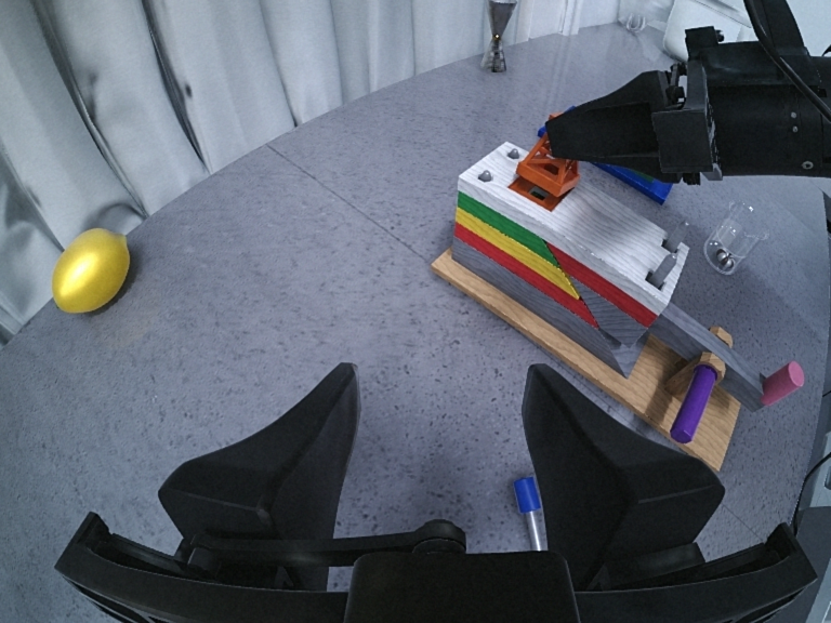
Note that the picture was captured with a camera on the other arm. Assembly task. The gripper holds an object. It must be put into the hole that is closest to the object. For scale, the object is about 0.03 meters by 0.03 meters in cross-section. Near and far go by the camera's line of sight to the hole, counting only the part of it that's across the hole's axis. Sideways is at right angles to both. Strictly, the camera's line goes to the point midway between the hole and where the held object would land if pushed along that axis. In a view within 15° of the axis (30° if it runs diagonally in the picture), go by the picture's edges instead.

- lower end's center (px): (546,179)
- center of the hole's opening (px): (540,186)
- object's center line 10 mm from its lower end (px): (551,165)
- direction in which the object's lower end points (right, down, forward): [-0.14, 0.66, 0.74]
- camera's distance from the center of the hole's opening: 24.6 cm
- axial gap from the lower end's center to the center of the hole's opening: 4.1 mm
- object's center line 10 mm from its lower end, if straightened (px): (550,166)
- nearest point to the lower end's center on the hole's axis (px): (542,181)
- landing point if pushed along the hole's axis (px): (545,184)
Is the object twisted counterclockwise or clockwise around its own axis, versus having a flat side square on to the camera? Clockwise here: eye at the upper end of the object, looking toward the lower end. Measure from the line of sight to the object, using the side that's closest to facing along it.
clockwise
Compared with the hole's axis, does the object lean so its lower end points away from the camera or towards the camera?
towards
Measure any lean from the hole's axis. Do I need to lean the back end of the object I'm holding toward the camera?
Yes.
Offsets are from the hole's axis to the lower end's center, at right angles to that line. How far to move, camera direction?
3.5 mm toward the camera.
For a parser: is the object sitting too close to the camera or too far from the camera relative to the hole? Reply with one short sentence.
It is too far from the camera.
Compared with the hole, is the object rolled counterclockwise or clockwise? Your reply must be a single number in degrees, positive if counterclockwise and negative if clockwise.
-3
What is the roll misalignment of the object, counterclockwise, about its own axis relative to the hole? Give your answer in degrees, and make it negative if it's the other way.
-3
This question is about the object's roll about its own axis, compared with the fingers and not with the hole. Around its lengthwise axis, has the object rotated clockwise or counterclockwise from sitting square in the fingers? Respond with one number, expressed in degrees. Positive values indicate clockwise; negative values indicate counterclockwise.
2
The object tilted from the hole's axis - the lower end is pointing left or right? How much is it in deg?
4° left
